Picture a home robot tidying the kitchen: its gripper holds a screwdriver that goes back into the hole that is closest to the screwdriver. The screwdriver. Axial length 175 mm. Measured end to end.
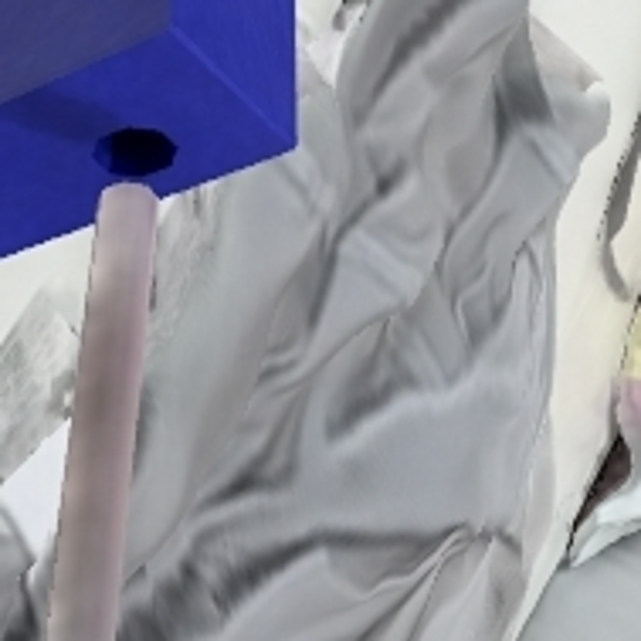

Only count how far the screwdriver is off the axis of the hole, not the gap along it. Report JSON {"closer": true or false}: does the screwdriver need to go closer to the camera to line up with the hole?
{"closer": false}

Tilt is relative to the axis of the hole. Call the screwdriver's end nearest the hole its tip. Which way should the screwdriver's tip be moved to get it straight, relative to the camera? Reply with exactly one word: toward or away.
toward

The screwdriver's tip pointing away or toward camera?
away

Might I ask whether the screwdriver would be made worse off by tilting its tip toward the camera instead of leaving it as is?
No

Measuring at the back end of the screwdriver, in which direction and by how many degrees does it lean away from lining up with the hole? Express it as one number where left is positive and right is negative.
+4°

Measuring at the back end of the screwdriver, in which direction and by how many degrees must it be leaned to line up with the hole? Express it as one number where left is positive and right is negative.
-4°

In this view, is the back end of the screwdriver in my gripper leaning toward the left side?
Yes
